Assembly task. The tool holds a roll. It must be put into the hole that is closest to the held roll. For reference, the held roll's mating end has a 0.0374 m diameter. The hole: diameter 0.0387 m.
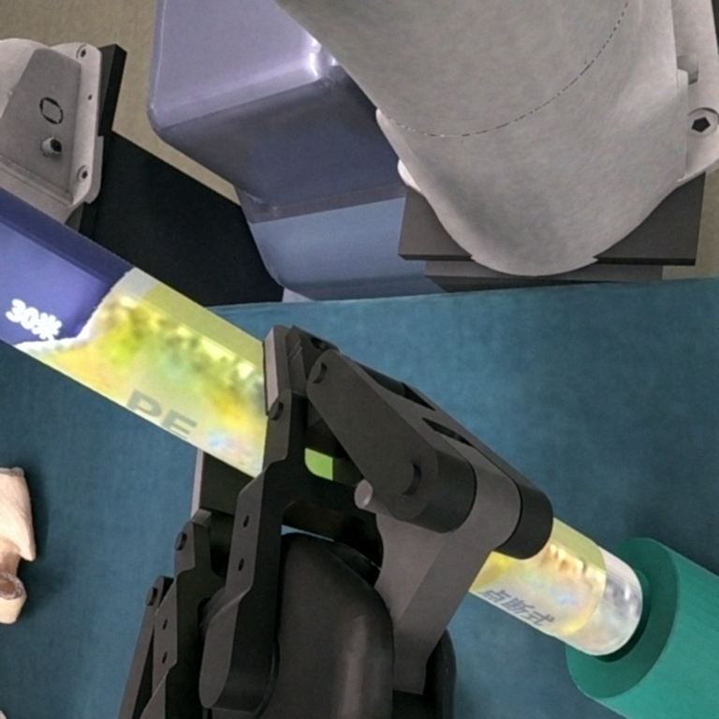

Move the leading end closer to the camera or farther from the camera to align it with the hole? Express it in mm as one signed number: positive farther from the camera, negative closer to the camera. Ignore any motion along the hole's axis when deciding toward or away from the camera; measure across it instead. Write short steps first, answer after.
Leading end at (604, 606), hole at (616, 613)
Gap along the axis ≈ 14.5 mm
Pushed straight in, it lands at (637, 625)
Its miss has a component of 25.2 px closer to the camera
Scale that way ≈ 1.67 px/mm
Offset = 25.2 / 1.67 = 15.1 mm
Final answer: 15.1
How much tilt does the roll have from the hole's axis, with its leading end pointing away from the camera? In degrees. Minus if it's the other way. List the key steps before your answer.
If it were straight, the roll would be seen about 58° from end-on
It's seen about 47° from end-on
Its back end leans 58 - 47 = 11° closer to the camera, so its leading end points farther from the camera
Final answer: 11
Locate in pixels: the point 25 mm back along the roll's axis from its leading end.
(554, 578)
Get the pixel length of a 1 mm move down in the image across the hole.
2.6
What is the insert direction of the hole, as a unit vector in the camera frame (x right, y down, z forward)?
[0.87, 0.50, 0.03]
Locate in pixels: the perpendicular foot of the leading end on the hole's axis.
(585, 595)
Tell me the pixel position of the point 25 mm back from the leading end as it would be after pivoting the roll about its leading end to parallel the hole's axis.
(547, 574)
